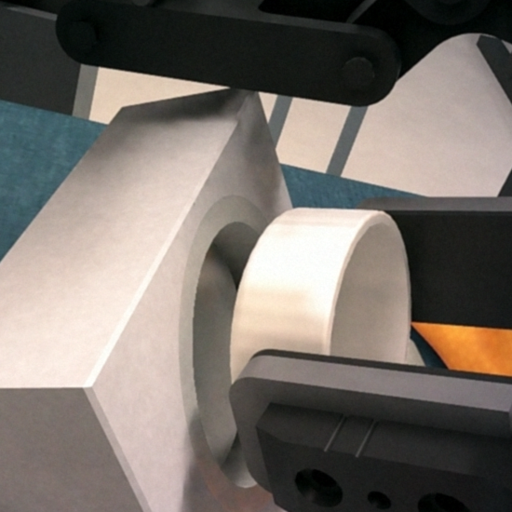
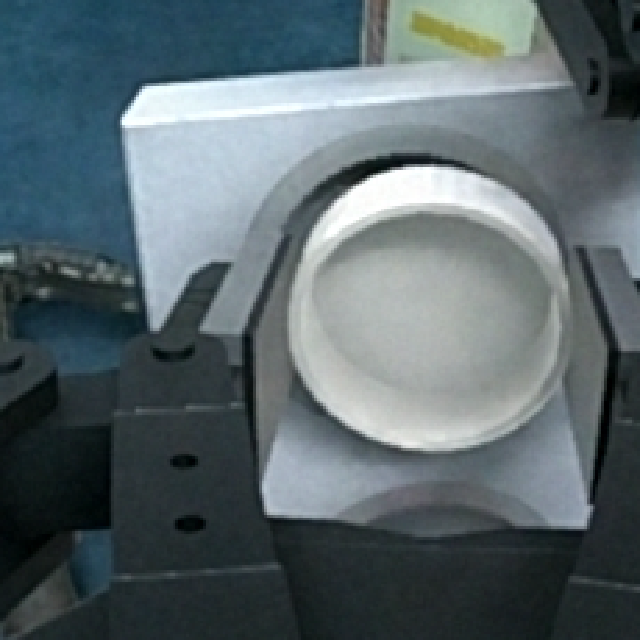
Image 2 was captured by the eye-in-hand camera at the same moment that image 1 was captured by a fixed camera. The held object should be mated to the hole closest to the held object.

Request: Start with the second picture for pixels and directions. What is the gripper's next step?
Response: Tilt the held object's back end 10° right, pivoting on its leading end. Shift the held object 3.9 mm left and 1.4 mm farther from the camera. Then push it straight in.
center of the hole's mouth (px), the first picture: (248, 352)
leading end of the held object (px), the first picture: (282, 327)
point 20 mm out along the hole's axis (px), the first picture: (366, 349)
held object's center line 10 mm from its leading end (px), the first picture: (339, 334)
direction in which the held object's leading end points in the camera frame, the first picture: [-0.83, -0.08, 0.55]
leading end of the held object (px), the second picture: (432, 286)
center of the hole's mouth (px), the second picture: (406, 288)
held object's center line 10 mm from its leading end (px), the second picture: (430, 316)
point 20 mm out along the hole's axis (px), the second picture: (422, 338)
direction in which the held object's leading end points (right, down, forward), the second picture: [0.03, -0.32, 0.95]
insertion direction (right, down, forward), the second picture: [-0.13, -0.24, 0.96]
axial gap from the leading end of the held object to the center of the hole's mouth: 5.9 mm
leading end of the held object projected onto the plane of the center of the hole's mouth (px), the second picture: (427, 273)
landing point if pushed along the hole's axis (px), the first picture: (249, 328)
